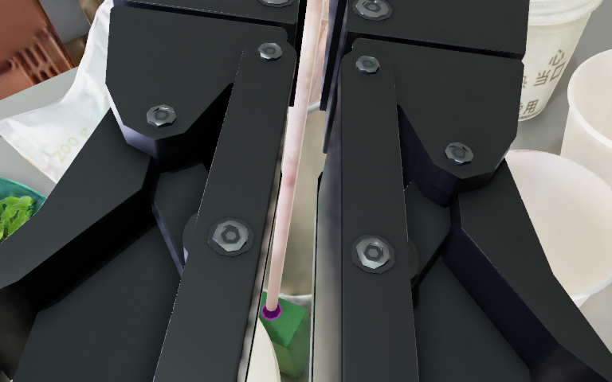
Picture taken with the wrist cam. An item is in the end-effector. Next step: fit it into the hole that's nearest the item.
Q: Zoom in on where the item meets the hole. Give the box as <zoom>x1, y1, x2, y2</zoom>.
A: <zoom>250, 250, 350, 350</zoom>
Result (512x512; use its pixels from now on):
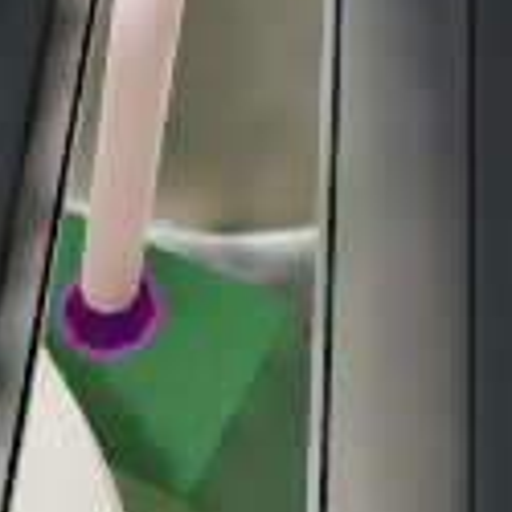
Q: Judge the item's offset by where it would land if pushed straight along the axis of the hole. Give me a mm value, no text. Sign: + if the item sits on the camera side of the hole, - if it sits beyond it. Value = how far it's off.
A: -1.4
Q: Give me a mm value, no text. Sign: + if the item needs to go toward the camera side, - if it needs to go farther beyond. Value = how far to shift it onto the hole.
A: 1.4
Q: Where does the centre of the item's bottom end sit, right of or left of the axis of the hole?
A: right
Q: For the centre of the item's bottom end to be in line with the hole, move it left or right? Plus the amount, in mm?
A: 0.6 mm left
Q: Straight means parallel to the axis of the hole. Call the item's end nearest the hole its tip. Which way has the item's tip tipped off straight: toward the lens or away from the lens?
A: Away from the lens, by 4.9°.
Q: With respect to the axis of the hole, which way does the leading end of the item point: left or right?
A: left
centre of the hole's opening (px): [109, 309]
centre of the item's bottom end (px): [108, 289]
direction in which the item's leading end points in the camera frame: [-0.11, 0.60, 0.79]
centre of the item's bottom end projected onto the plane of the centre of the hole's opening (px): [111, 296]
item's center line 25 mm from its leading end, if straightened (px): [65, 168]
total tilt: 12.7 degrees
